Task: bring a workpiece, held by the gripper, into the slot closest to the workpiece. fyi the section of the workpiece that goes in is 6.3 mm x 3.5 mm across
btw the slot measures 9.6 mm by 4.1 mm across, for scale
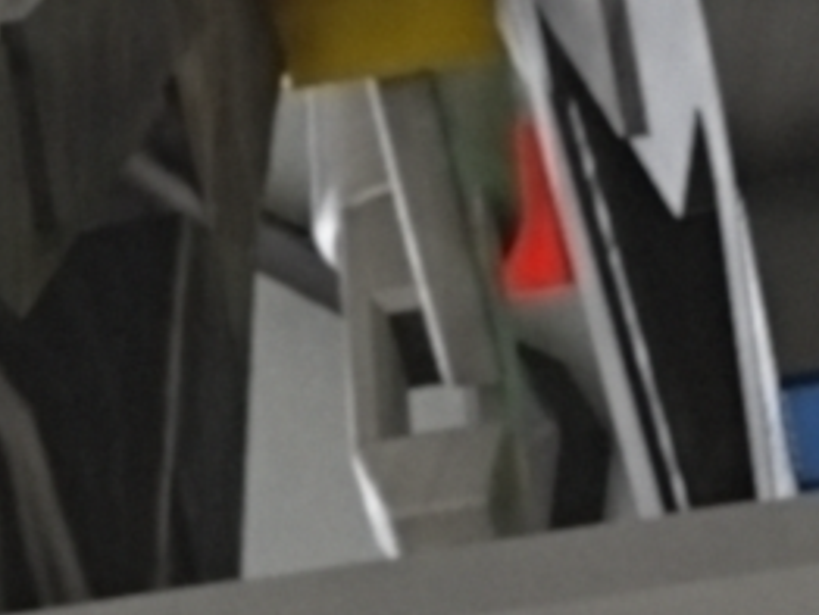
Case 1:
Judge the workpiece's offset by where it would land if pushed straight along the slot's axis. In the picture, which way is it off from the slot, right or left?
right
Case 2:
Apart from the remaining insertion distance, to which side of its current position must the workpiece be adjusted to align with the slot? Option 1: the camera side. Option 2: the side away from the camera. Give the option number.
2
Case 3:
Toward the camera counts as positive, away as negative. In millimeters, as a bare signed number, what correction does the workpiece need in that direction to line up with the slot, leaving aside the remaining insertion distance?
-2
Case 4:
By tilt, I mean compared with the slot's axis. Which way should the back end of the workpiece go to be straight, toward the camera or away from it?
Toward the camera, by 3°.
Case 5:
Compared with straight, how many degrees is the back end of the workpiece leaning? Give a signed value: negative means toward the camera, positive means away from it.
+3°
